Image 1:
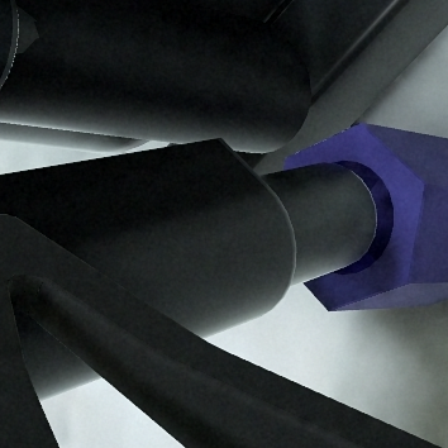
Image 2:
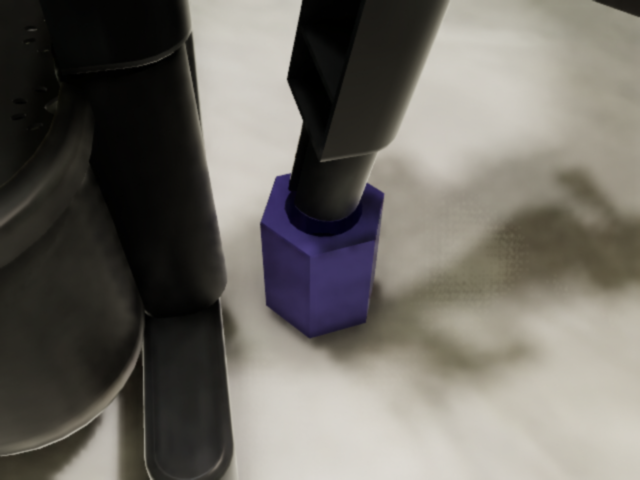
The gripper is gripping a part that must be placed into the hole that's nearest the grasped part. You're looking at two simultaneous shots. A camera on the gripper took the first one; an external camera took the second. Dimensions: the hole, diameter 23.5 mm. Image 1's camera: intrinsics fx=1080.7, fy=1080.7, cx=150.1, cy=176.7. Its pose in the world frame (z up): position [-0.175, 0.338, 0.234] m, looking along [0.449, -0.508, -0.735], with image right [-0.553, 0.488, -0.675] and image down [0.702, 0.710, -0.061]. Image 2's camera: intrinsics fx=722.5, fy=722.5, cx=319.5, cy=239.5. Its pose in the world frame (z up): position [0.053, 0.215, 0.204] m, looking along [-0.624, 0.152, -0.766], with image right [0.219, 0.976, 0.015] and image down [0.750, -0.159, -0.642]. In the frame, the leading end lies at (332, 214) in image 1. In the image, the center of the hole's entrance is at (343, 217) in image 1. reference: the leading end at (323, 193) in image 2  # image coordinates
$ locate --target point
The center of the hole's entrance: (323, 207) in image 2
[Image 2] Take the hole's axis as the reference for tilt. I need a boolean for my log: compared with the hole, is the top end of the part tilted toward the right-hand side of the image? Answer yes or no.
yes
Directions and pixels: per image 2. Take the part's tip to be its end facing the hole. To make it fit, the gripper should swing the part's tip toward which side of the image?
Right
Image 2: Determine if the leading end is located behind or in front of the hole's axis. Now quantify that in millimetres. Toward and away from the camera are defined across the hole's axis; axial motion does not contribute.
1 mm behind
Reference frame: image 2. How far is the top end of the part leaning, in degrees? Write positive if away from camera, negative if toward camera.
-5°
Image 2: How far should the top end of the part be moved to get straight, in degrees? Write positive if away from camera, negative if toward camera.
+5°
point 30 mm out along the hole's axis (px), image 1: (255, 211)
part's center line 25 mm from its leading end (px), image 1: (260, 235)
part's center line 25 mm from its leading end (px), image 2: (340, 137)
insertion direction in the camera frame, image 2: [-0.01, 0.64, 0.77]
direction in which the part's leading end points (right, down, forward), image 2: [-0.18, 0.56, 0.81]
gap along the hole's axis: 5 mm
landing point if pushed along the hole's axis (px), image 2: (323, 205)
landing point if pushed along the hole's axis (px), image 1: (345, 215)
